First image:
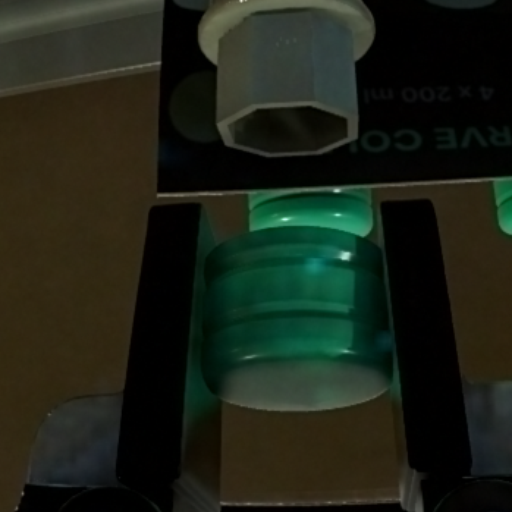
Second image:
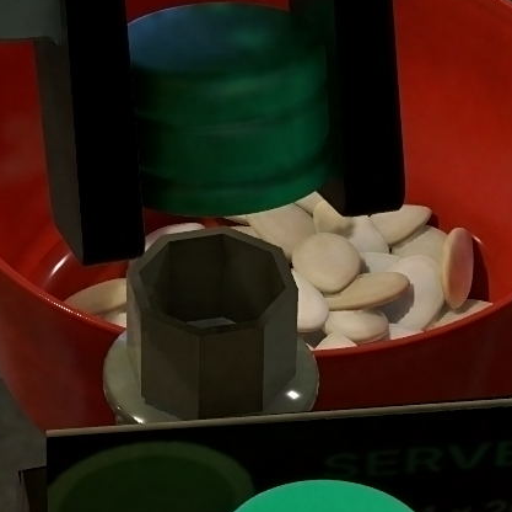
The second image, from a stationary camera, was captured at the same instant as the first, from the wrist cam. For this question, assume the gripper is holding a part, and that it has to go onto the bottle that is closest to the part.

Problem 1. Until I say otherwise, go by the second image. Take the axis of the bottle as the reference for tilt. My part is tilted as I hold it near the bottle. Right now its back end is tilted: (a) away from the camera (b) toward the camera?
a
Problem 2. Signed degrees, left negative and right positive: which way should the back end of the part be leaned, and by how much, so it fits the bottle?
+5°
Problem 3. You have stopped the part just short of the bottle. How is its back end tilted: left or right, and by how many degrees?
Left, 5°
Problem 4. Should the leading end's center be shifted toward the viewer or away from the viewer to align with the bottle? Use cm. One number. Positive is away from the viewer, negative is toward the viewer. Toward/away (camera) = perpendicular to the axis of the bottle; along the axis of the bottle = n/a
0.4
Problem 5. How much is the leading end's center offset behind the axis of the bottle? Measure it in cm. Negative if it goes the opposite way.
-0.4
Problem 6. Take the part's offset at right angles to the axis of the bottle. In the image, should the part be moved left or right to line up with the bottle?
Left
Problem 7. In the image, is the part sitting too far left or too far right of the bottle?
Right
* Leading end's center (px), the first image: (296, 270)
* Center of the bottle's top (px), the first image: (289, 131)
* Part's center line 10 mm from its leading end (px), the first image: (297, 337)
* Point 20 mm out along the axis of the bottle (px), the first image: (294, 272)
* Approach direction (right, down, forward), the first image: [-0.06, -0.92, 0.39]
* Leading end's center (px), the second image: (222, 174)
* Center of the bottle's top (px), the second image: (211, 279)
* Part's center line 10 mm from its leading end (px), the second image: (216, 94)
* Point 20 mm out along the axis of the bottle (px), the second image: (214, 147)
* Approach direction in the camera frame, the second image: [-0.04, 0.76, 0.64]
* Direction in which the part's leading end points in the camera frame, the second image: [0.05, 0.90, 0.43]
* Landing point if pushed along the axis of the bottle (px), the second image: (219, 299)
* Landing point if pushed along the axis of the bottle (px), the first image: (291, 141)
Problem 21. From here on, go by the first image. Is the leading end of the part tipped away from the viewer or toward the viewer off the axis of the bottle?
Away
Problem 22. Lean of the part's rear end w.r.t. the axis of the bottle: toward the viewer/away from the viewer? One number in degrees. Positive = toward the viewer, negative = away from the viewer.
15
